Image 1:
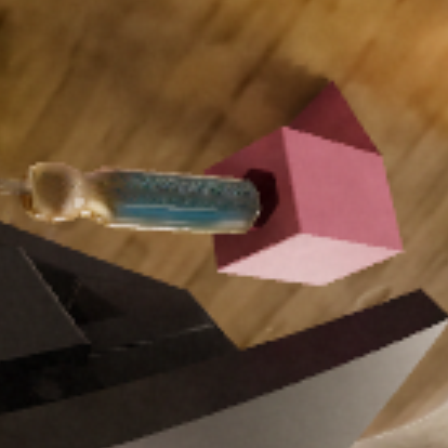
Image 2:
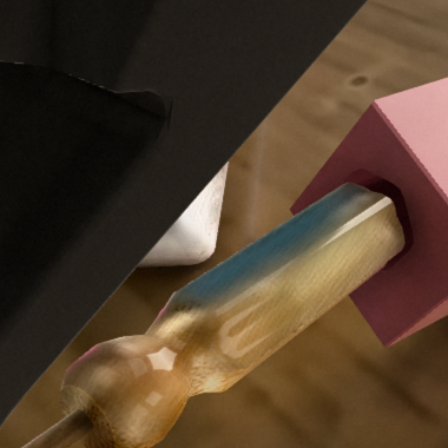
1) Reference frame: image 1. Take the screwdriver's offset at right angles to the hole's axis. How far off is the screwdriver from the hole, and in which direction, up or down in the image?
2.1 mm down

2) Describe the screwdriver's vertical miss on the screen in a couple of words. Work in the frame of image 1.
Too far down

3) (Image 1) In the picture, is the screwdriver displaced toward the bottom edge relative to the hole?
Yes

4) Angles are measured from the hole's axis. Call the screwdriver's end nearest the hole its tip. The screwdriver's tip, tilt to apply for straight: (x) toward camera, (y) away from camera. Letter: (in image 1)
y

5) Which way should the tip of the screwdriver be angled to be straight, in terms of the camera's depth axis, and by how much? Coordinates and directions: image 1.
Away from the camera, 7°

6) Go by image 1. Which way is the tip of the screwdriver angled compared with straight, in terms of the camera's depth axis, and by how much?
Toward the camera, 7°

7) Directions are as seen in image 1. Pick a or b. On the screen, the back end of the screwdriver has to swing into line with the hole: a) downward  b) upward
b

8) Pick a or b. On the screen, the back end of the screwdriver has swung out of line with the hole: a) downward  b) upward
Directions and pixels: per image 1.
a

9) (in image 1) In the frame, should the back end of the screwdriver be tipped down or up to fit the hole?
up
